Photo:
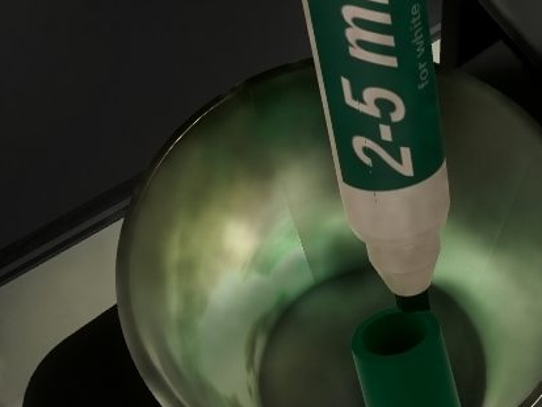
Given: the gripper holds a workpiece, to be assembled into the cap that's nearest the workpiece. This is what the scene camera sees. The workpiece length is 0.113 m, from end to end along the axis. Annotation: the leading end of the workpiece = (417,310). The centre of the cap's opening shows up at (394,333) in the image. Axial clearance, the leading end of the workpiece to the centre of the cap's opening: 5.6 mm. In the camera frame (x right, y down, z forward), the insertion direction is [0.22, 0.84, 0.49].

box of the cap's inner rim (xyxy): [361, 311, 428, 355]
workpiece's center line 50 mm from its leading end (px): (375,43)
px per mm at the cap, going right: 5.6
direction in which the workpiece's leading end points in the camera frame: [0.13, 0.81, 0.57]
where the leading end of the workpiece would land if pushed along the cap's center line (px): (424,336)
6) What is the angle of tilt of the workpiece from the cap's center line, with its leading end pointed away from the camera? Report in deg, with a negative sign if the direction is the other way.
6
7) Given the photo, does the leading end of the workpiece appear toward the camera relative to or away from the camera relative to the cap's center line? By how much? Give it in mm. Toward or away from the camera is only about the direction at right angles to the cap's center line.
toward, 3.3 mm
